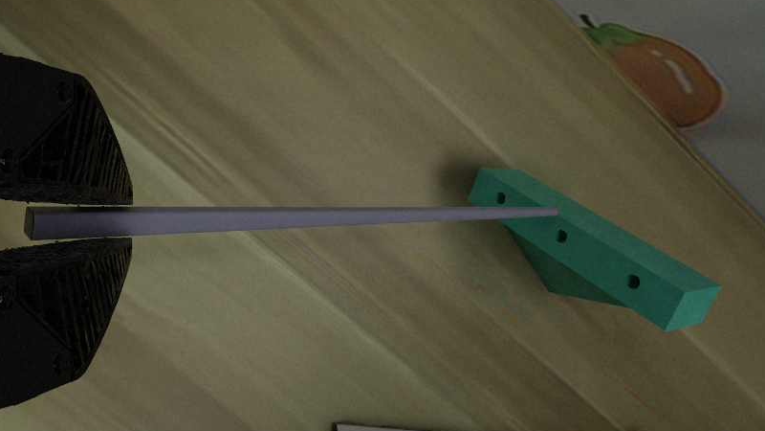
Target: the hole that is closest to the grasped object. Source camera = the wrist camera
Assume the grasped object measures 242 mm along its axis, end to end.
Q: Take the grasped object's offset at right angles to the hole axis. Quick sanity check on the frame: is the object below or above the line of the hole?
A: Above

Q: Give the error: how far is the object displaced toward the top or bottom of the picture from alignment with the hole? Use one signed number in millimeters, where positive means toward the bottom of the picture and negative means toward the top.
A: -12 mm

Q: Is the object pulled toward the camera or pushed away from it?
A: pulled

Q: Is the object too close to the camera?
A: Yes.

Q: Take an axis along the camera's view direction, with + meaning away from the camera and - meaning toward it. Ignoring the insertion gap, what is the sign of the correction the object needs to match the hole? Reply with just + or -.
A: +
